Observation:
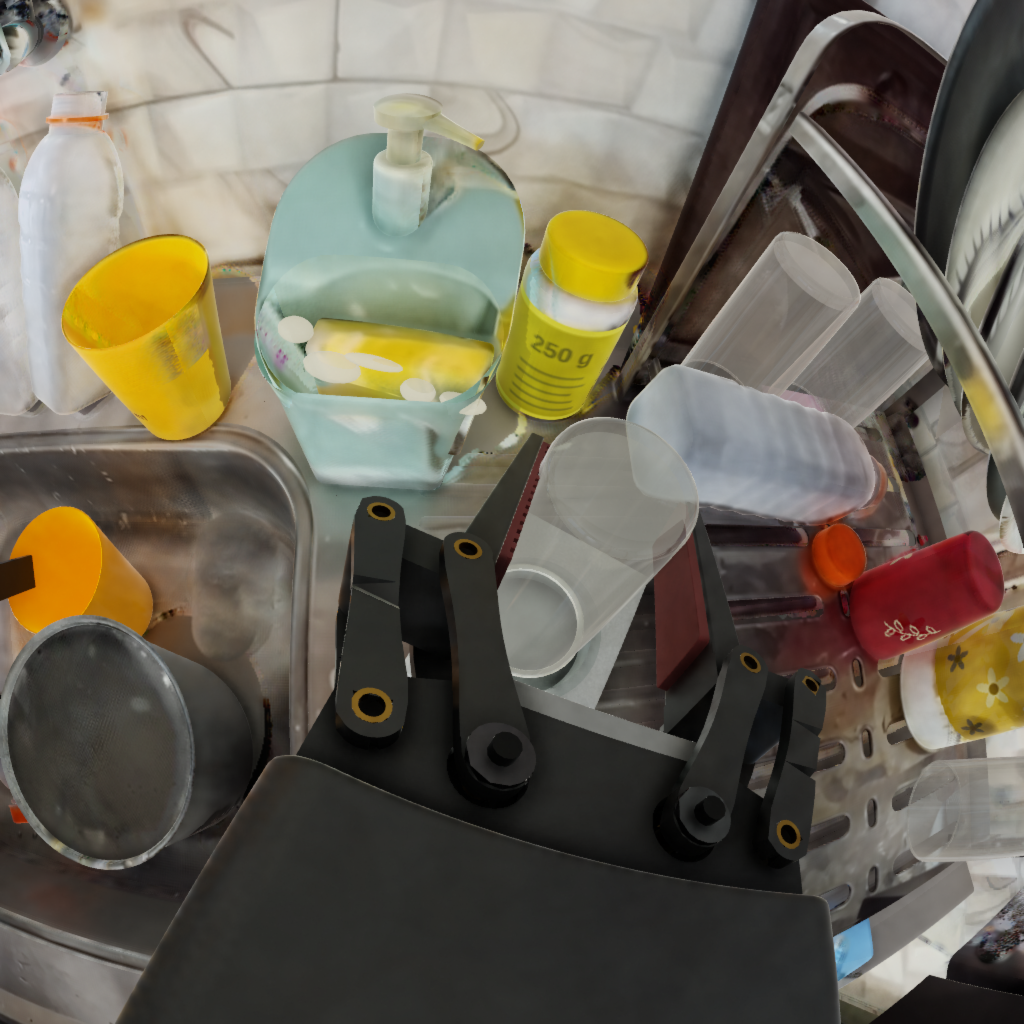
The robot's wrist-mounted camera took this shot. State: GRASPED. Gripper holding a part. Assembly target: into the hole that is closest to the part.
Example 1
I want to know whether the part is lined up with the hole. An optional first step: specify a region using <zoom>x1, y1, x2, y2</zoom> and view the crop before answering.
<zoom>380, 460, 730, 810</zoom>
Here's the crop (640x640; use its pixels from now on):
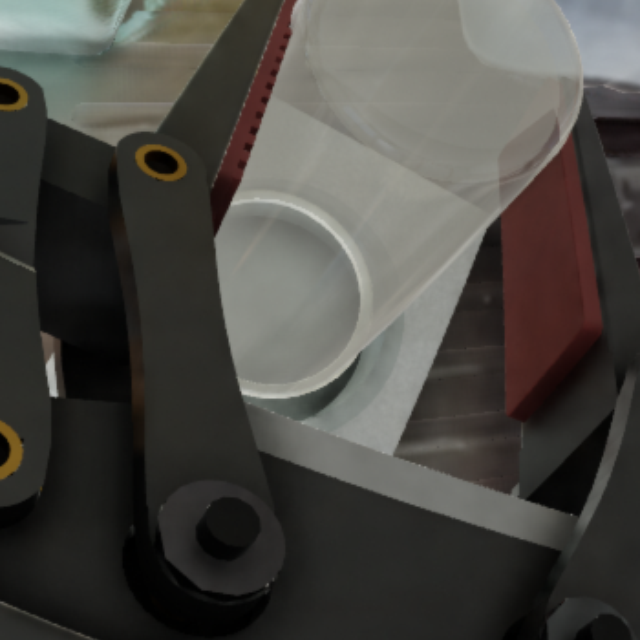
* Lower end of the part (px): [266, 292]

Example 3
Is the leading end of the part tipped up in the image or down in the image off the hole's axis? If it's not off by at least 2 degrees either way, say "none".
Down

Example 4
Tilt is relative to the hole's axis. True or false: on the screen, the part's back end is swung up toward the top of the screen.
True
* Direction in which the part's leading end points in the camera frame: [-0.21, 0.50, 0.84]
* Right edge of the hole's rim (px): [386, 309]
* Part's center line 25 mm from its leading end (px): [290, 261]
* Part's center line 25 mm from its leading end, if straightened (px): [288, 271]
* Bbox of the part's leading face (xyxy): [157, 193, 370, 399]

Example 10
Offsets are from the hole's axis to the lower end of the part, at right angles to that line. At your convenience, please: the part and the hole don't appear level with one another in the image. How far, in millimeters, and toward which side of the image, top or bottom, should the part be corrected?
Toward the bottom, 3.0 mm

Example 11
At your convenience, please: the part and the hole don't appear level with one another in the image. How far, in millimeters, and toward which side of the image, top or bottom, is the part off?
Toward the top, 3.0 mm
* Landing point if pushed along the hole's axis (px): [262, 296]
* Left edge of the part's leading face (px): [157, 286]
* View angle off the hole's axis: 17 degrees
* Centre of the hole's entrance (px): [275, 307]

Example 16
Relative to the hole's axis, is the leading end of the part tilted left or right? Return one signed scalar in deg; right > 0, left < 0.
-1
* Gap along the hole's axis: 4.9 mm
